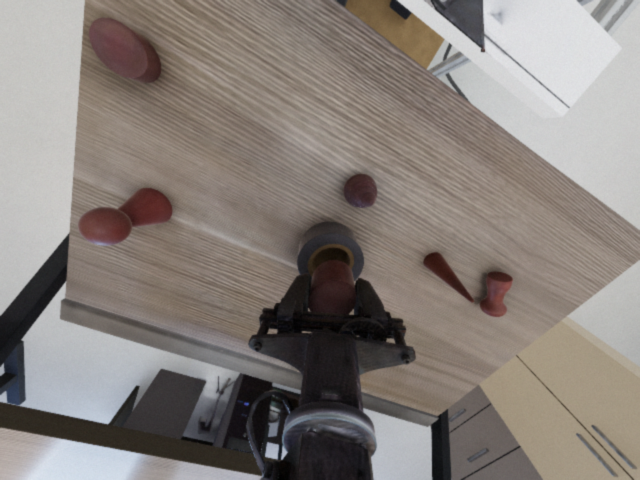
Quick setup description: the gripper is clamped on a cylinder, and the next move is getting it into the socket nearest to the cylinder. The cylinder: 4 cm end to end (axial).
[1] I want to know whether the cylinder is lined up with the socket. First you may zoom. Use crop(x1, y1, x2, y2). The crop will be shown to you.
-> crop(290, 220, 390, 320)
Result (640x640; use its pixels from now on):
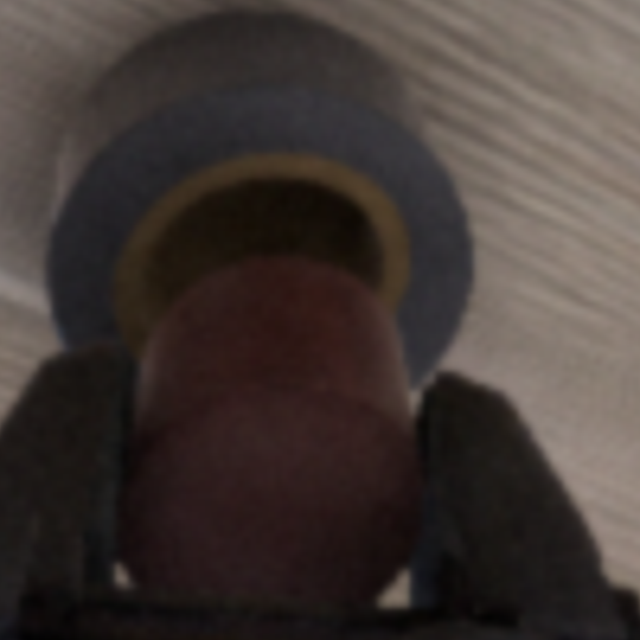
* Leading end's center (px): [270, 370]
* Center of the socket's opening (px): [260, 282]
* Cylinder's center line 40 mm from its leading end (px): [270, 520]
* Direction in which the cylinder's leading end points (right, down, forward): [0.05, -0.31, 0.95]
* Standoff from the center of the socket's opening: 18.2 mm
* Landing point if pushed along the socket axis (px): [261, 306]
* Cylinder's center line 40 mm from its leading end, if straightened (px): [294, 552]
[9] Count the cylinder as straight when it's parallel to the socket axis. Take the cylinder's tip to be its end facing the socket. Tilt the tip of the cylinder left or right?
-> Left
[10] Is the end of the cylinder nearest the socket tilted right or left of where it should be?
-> right
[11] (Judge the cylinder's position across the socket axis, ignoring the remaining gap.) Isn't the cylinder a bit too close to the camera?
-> No
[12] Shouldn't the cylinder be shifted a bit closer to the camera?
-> Yes
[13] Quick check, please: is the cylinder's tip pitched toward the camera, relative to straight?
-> No
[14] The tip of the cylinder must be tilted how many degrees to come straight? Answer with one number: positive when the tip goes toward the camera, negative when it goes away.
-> +8°
